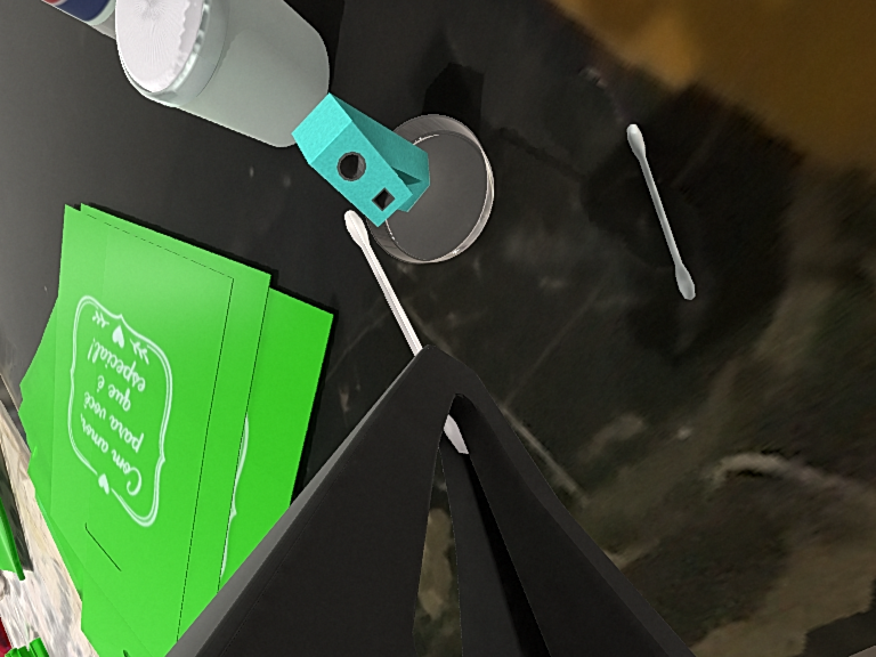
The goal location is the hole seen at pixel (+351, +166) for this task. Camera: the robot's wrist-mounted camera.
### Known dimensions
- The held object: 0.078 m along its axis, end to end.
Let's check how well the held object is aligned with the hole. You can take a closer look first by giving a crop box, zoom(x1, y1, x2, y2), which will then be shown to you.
zoom(230, 110, 410, 290)
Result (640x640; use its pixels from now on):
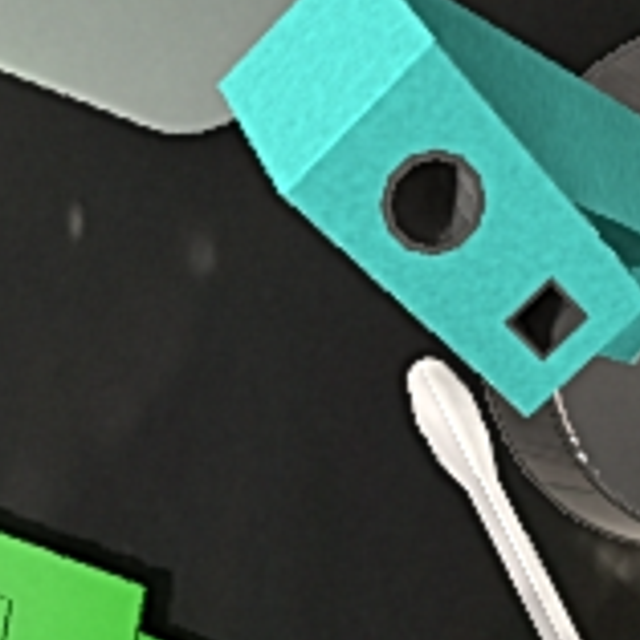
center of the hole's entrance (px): (434, 203)
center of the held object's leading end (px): (423, 367)
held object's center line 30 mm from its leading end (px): (546, 610)
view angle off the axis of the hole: 31°
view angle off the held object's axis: 38°
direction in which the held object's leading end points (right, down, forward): [-0.42, -0.76, 0.50]
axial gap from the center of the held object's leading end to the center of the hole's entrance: 26.4 mm
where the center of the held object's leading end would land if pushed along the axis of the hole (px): (333, 218)
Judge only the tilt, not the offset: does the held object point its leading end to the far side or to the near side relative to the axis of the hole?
near side
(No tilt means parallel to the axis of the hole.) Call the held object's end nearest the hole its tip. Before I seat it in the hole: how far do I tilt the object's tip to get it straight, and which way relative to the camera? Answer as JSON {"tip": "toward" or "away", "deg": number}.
{"tip": "away", "deg": 2}
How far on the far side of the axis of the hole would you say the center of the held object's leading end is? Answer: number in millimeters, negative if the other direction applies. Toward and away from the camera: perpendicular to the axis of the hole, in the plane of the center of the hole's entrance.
-4.3
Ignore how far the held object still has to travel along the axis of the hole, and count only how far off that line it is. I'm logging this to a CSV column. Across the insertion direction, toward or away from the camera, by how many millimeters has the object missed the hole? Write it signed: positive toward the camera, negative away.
4.3
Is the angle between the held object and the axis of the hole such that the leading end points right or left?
right
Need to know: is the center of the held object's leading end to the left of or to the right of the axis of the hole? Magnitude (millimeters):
left, 9.0 mm
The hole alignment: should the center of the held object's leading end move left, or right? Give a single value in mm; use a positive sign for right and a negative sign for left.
9.0
